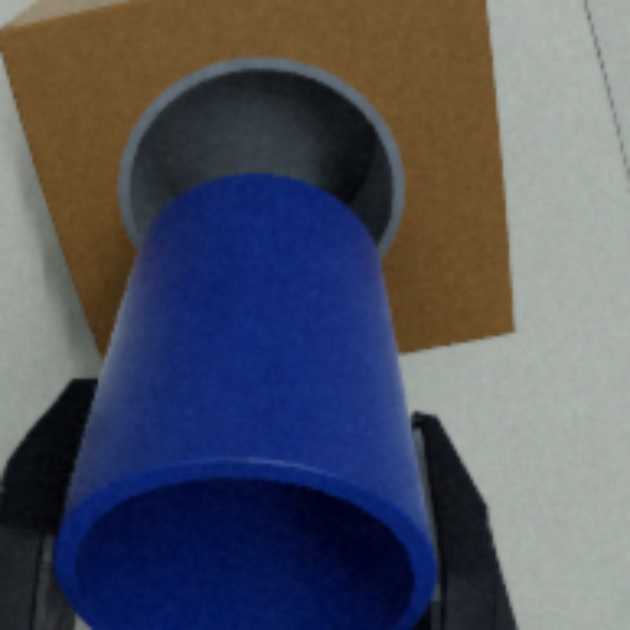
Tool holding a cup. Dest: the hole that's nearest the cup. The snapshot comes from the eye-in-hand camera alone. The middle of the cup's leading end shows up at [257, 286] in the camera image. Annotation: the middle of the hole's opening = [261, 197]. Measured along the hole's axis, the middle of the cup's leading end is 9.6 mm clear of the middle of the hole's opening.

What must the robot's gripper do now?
Swing the cup's tail end 2° nearer to the camera, pivoting on its leading end. Shift the cup 15.1 mm nearer to the camera. Then slide it straight in.

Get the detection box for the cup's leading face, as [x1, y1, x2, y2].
[134, 173, 381, 382]

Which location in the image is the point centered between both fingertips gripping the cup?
[251, 402]

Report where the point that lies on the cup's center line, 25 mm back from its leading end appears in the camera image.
[253, 363]

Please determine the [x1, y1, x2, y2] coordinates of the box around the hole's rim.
[129, 69, 393, 309]

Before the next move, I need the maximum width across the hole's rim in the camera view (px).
263

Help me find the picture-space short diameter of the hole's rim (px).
239

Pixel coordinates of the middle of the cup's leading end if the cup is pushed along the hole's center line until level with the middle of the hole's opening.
[258, 262]
